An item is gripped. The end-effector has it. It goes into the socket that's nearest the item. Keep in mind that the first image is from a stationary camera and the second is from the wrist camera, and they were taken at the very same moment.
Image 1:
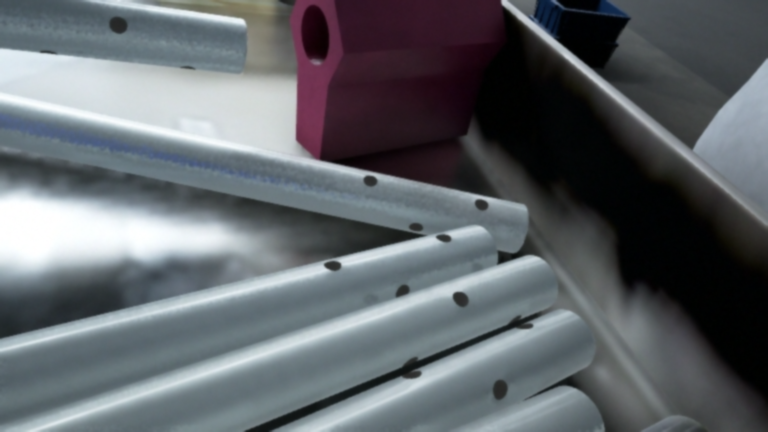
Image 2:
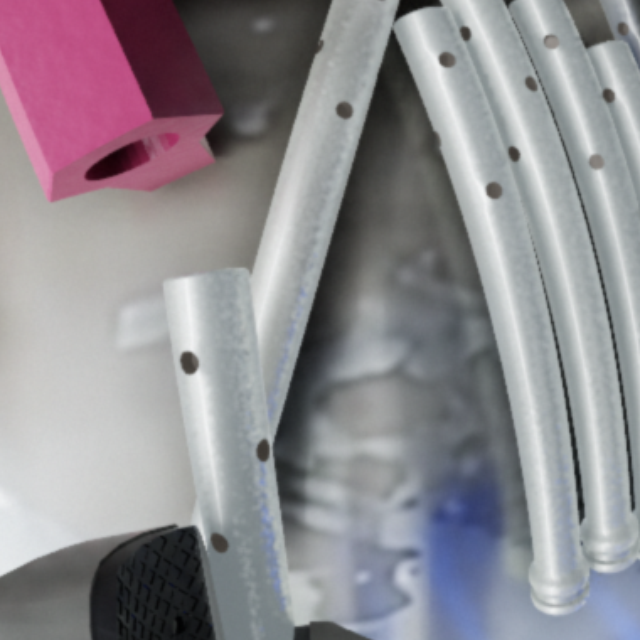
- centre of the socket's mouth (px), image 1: (314, 35)
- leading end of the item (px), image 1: (243, 47)
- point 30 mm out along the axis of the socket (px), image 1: (181, 42)
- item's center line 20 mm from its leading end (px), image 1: (138, 33)
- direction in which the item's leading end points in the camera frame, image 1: [0.92, 0.01, 0.40]
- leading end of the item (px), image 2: (205, 273)
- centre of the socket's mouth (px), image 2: (132, 157)
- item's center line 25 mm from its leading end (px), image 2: (231, 458)
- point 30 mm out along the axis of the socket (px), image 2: (224, 363)
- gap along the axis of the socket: 18.1 mm
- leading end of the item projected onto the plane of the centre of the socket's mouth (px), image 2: (150, 149)
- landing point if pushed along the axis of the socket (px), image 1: (319, 42)
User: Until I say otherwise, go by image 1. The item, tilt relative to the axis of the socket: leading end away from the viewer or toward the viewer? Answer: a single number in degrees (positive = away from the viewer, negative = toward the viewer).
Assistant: -12
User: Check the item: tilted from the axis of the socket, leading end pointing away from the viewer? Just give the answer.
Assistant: no
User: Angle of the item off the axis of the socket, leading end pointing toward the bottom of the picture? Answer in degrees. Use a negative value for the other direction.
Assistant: 11
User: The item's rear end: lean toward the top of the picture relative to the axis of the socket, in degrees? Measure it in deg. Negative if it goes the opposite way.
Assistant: 11
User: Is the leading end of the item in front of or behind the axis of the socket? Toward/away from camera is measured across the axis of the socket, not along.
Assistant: in front
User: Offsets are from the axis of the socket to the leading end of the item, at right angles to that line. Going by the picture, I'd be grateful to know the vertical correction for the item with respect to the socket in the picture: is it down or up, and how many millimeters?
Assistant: Up, 1.5 mm
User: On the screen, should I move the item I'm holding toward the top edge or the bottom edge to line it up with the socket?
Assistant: top
